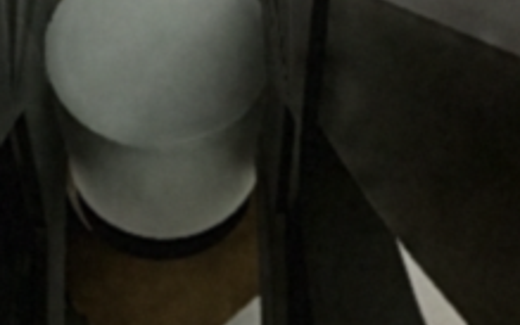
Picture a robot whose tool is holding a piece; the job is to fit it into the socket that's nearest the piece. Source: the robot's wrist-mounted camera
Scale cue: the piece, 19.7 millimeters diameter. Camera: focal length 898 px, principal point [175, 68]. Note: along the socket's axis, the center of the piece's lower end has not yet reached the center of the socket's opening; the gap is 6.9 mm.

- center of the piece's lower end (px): [165, 145]
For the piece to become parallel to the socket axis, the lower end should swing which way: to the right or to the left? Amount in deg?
left, 1°
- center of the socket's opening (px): [161, 159]
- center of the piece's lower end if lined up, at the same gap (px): [160, 148]
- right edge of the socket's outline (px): [260, 159]
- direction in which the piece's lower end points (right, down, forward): [0.01, 0.47, 0.88]
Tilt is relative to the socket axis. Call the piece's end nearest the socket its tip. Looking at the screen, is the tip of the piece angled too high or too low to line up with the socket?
Too low
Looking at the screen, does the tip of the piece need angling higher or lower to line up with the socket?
Higher
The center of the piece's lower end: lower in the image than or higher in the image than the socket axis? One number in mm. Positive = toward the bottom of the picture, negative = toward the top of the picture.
-0.3
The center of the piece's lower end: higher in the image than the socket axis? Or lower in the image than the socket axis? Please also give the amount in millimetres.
higher, 0.3 mm
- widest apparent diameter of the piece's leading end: 194 px
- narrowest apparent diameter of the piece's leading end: 177 px
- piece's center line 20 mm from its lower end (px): [159, 48]
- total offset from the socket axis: 0.5 mm
